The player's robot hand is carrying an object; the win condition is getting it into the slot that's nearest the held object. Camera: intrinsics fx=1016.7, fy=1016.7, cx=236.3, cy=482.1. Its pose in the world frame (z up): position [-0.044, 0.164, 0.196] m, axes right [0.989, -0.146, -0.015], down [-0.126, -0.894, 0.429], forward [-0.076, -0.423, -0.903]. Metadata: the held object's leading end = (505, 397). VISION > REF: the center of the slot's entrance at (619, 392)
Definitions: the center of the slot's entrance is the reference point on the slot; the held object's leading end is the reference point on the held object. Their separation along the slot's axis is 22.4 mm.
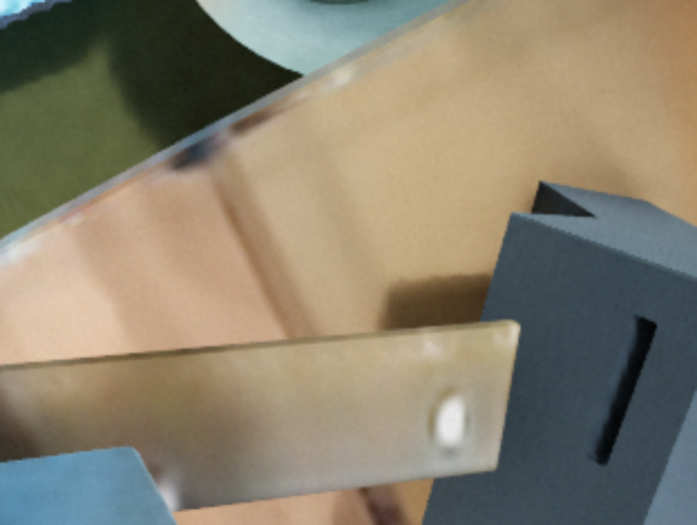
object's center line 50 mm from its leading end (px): (81, 434)
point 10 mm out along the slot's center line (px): (569, 396)
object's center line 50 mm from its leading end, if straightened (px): (130, 426)
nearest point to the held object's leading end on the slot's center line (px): (502, 402)
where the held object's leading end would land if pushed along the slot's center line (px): (622, 388)
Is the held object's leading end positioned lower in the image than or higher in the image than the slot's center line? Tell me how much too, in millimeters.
higher, 0.5 mm
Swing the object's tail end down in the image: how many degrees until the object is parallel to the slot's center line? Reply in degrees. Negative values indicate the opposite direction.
0
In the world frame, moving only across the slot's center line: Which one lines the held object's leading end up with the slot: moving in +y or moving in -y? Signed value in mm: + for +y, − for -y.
-0.6
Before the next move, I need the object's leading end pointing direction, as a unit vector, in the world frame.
[0.95, -0.15, -0.26]
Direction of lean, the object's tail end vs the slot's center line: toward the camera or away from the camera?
away
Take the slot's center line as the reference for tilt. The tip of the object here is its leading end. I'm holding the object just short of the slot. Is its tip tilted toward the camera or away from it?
Toward the camera.
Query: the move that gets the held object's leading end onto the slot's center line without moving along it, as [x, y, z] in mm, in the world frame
[-0.4, -0.6, -0.2]
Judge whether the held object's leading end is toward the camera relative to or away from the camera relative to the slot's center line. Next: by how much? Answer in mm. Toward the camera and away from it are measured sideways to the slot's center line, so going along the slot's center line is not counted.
toward, 0.6 mm
